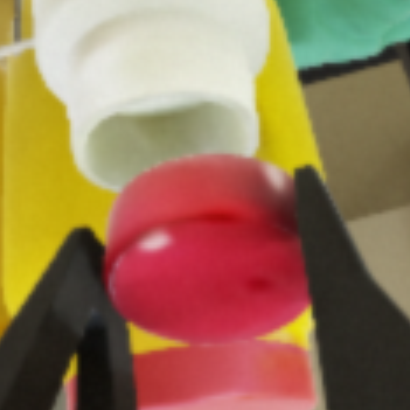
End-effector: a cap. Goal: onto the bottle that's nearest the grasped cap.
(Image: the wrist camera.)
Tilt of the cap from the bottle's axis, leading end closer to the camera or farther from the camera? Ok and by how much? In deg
Farther, 16°

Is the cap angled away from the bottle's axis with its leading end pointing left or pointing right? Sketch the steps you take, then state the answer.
Leading end at (212, 229)
10 mm back along its center line: (213, 272)
If it were straight, that would be at (220, 279)
The difference has a component of 5.7 px left
At about 5.73 px/mm, that's 5.7 / 5.73 = 1.0 mm
Its rear end leans asin(1.0 / 10) = 6° that way, so its leading end points right
So: Right

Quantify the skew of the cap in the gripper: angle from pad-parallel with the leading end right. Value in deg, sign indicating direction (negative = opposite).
0

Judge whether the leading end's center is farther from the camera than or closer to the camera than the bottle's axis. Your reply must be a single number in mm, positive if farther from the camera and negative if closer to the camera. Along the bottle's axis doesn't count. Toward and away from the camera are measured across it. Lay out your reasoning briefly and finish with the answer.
Leading end at (212, 229), bottle at (167, 150)
Gap along the axis ≈ 9.2 mm
Pushed straight on, it lands at (205, 186)
Its miss has a component of 41.9 px farther from the camera
Scale that way ≈ 2.82 px/mm
Offset = 41.9 / 2.82 = 14.9 mm
So: 14.9

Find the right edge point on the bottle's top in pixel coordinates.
(262, 135)

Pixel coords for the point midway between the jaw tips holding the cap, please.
(200, 218)

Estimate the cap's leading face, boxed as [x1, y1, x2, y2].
[107, 152, 316, 292]

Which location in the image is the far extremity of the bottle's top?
(175, 195)

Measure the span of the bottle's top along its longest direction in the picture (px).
190 px

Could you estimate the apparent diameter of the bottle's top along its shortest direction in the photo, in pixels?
102 px

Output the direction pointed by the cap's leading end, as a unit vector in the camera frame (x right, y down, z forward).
[0.02, -0.59, 0.81]

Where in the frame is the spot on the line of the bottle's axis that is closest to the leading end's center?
(173, 196)
